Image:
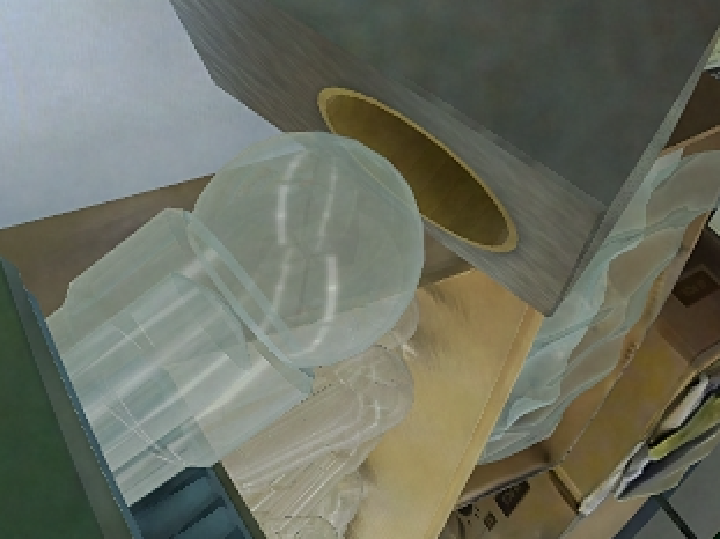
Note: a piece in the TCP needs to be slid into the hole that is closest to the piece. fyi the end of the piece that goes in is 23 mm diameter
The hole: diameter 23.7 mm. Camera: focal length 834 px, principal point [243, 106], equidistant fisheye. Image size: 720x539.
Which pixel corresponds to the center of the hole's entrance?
[414, 173]
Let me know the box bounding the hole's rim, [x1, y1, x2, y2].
[325, 95, 508, 245]
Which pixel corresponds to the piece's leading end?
[398, 175]
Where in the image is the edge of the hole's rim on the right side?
[503, 244]
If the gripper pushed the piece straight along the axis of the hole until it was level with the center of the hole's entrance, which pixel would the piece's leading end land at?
[411, 158]
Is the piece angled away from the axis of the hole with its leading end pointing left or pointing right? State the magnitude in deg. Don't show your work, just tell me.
right, 12°
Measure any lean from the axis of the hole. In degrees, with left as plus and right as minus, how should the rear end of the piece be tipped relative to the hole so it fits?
-12°
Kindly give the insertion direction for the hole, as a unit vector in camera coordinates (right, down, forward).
[0.65, -0.73, 0.21]
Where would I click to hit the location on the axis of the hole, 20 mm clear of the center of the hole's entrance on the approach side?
[291, 324]
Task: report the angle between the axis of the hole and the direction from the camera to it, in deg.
74°
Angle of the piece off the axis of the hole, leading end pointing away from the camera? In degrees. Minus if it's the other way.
-9
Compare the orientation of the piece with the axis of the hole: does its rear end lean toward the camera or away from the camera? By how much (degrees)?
away, 9°
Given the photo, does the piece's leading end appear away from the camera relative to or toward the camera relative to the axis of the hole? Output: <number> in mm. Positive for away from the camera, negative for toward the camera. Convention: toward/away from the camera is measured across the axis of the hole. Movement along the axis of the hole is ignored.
-3.4
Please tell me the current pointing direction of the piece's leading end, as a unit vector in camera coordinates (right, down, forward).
[0.79, -0.62, 0.02]
